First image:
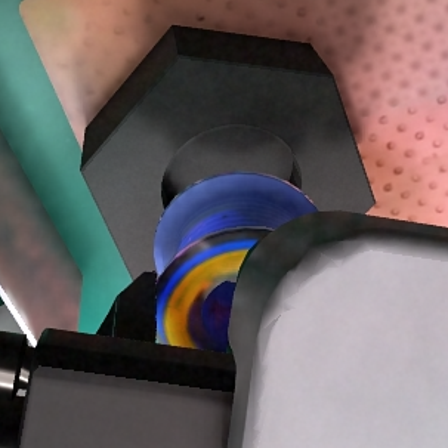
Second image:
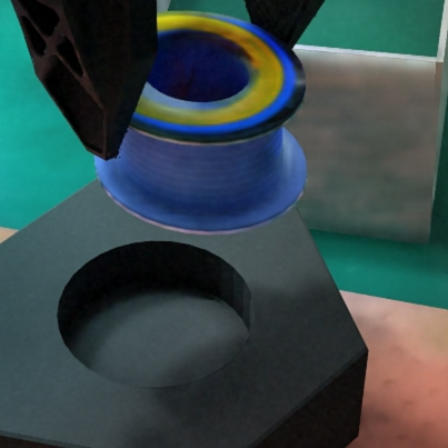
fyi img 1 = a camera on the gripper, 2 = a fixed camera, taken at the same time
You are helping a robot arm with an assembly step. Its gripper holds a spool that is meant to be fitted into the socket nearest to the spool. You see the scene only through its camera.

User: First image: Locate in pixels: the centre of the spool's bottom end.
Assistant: (240, 247)
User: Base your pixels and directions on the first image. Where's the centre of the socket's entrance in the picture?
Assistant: (231, 188)
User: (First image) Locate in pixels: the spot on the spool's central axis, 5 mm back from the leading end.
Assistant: (241, 259)
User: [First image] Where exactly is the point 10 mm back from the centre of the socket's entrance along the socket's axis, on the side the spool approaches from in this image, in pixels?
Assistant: (236, 205)
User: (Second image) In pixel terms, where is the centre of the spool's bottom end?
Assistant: (200, 166)
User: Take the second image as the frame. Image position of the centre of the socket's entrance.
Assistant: (156, 310)
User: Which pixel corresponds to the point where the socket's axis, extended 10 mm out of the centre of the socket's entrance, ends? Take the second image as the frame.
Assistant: (155, 279)
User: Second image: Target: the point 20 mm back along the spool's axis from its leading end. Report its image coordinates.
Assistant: (209, 82)
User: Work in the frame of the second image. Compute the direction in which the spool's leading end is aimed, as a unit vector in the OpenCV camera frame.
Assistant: [-0.09, 0.74, 0.66]
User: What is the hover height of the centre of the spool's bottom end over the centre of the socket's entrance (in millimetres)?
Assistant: 44 mm
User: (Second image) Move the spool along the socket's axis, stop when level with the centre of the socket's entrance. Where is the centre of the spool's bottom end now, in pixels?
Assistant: (199, 316)
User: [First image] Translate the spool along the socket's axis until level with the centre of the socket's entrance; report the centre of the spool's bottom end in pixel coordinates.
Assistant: (219, 163)
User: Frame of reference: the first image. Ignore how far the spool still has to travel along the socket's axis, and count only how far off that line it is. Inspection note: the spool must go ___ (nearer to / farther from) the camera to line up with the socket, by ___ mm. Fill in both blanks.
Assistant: Farther from, 10 mm
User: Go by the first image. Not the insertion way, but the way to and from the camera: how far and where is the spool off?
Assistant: 10 mm too close to the camera
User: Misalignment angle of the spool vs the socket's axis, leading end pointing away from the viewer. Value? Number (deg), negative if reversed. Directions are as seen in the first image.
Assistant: 2
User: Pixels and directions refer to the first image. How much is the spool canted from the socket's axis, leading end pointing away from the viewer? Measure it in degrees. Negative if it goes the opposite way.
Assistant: 2
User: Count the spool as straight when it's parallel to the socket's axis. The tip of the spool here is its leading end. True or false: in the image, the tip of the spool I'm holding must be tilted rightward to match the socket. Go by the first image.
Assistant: False
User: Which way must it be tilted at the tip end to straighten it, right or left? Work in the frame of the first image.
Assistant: left
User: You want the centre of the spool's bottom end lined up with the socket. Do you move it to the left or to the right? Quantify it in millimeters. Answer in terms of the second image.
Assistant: left, 10 mm
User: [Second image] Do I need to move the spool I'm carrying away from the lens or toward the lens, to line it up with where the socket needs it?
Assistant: I need to move it away from the lens.
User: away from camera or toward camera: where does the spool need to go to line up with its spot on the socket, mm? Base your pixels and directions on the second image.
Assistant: away from camera, 2 mm
